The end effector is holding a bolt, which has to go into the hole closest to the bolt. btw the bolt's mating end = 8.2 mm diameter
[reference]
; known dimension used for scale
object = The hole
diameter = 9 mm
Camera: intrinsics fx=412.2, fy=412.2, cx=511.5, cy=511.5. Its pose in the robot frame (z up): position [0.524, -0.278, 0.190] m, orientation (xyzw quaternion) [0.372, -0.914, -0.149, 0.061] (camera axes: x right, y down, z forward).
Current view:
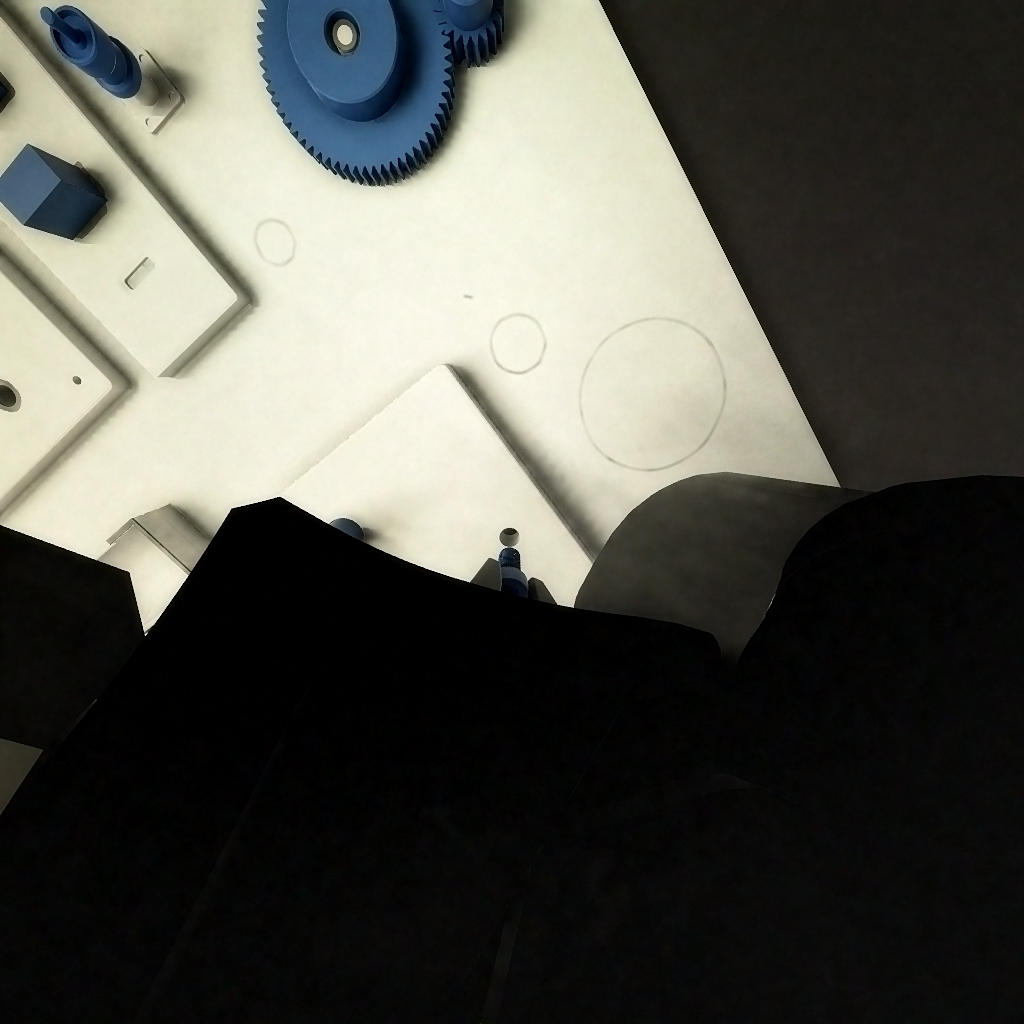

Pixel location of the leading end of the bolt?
[509, 556]

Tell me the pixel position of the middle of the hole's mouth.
[509, 537]

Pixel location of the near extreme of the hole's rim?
[509, 527]

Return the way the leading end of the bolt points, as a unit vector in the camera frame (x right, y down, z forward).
[0.01, -0.34, 0.94]

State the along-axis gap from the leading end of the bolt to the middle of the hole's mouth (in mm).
27.3 mm

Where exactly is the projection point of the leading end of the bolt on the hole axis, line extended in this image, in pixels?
[509, 564]

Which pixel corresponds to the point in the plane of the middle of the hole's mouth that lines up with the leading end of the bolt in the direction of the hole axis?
[509, 530]

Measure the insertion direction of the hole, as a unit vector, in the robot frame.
[0.00, 0.00, -1.00]

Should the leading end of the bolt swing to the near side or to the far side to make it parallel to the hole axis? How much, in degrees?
Far side, 1°

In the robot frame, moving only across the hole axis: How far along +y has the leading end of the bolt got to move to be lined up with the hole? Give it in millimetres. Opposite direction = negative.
2.4

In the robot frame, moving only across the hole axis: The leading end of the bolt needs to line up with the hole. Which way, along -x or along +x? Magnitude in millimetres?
-x, 2.3 mm

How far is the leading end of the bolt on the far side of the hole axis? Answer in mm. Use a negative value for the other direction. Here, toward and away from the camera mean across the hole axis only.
-3.4

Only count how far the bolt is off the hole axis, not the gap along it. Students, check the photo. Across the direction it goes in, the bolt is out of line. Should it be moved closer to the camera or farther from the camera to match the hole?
Farther

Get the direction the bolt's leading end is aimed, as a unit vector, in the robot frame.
[0.01, -0.02, -1.00]

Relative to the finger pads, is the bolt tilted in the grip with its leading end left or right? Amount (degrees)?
Right, 4°

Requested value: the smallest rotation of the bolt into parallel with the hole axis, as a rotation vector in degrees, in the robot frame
[1, 0, 0]

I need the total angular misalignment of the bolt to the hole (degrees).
1°
